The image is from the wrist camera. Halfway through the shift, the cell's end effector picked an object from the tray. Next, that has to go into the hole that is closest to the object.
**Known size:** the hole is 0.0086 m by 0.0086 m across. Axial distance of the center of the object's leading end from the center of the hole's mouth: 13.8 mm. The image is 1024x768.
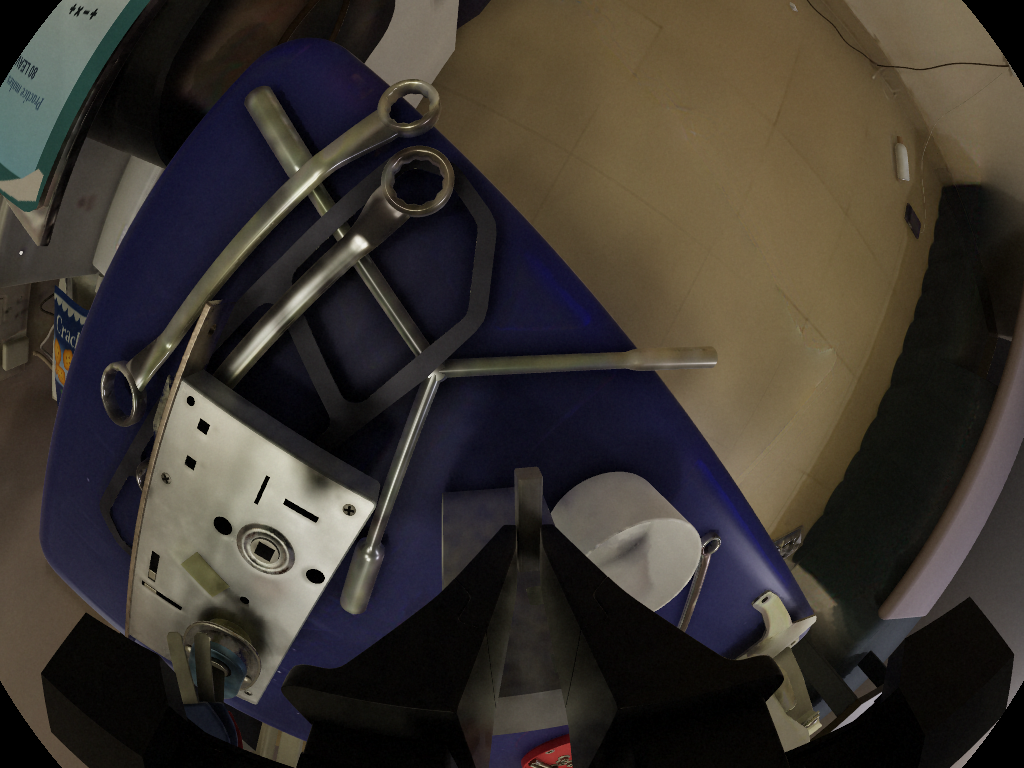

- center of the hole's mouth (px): (540, 594)
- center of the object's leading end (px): (528, 565)
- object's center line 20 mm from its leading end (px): (528, 512)
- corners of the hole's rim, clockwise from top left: (525, 587), (550, 584), (556, 602), (530, 605)
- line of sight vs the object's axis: 51°
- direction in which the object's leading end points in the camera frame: [0.02, 0.97, 0.23]
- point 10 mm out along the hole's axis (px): (541, 574)
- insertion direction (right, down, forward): [0.02, 0.95, 0.31]
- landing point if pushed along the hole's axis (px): (527, 594)
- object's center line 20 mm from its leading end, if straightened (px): (528, 514)

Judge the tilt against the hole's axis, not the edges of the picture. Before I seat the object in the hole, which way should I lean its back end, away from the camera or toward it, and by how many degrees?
Toward the camera, by 4 degrees.

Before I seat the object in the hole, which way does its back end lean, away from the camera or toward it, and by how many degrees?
Away from the camera, by 4 degrees.

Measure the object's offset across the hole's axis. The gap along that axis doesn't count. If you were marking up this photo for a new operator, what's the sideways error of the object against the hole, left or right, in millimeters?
Left, 4 mm

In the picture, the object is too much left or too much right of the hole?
Too much left

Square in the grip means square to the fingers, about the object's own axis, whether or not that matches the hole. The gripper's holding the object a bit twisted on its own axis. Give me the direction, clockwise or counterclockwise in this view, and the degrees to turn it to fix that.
Clockwise, 9°
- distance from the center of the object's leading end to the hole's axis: 4 mm
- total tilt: 4°
